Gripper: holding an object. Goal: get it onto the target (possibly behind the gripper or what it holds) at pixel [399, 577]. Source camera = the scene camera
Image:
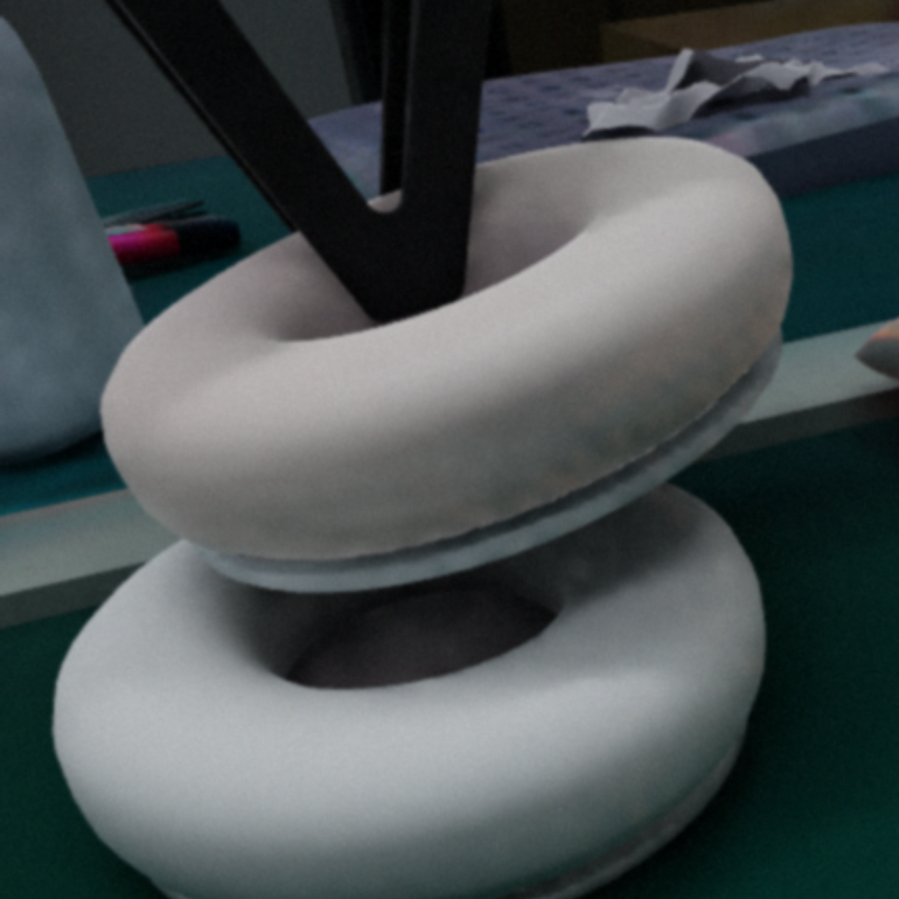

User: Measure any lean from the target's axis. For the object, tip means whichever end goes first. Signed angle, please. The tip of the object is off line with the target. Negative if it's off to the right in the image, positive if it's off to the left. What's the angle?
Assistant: -10.3°
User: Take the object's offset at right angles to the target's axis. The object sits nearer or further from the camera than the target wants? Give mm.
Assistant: Further, 22 mm.
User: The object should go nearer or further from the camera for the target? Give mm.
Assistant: Nearer, 22 mm.
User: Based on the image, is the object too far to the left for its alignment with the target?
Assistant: No
